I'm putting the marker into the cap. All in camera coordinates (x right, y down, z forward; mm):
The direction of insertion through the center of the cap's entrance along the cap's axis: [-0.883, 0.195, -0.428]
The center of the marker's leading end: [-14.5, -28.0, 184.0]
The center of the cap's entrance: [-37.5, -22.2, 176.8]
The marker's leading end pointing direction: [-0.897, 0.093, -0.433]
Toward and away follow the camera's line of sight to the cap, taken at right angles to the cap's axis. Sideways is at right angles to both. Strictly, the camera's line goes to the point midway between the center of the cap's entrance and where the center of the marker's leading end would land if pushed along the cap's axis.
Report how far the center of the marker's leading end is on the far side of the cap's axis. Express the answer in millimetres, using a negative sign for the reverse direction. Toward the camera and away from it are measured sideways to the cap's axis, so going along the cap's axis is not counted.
-3
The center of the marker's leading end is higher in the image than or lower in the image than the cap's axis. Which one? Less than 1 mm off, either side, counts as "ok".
Higher
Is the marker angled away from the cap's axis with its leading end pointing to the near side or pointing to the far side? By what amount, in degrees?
Far side, 1°
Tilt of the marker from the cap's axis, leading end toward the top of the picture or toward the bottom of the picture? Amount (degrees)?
Up, 6°
